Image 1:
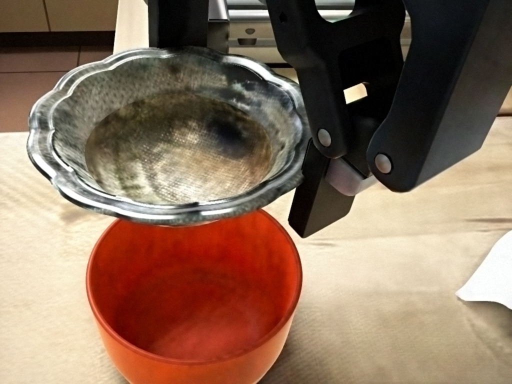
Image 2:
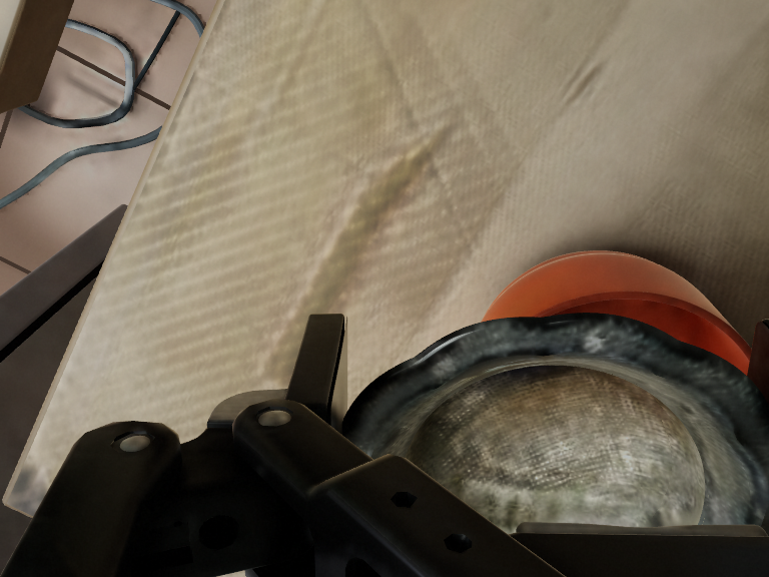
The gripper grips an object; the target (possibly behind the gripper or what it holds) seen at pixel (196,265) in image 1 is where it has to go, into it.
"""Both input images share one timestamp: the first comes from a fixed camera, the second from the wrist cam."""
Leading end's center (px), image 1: (180, 184)
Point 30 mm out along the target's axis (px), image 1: (196, 206)
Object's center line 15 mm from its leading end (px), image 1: (179, 151)
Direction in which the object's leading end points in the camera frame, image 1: [-0.07, 0.72, 0.69]
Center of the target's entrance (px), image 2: (614, 432)
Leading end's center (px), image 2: (541, 453)
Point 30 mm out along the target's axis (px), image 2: (640, 511)
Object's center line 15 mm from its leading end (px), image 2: (548, 494)
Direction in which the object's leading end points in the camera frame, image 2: [0.10, -0.38, 0.92]
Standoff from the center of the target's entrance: 19.7 mm
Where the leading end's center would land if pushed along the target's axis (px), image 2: (533, 406)
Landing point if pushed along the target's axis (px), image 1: (181, 222)
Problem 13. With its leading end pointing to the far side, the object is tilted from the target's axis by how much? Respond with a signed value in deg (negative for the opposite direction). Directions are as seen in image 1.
-1.0
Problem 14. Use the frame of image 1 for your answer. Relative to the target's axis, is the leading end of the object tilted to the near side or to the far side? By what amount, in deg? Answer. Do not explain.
Near side, 1.0 deg
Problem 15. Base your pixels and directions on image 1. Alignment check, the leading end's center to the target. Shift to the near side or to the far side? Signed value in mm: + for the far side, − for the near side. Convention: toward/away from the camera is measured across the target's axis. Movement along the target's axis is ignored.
-20.4
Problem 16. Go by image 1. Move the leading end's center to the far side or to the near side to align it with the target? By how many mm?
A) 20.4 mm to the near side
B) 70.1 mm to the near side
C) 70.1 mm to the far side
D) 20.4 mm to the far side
A
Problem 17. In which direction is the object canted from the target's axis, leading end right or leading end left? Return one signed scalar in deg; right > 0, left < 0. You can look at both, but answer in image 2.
+0.7
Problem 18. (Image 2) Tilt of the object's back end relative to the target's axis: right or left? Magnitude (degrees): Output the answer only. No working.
Left, 0.7 deg
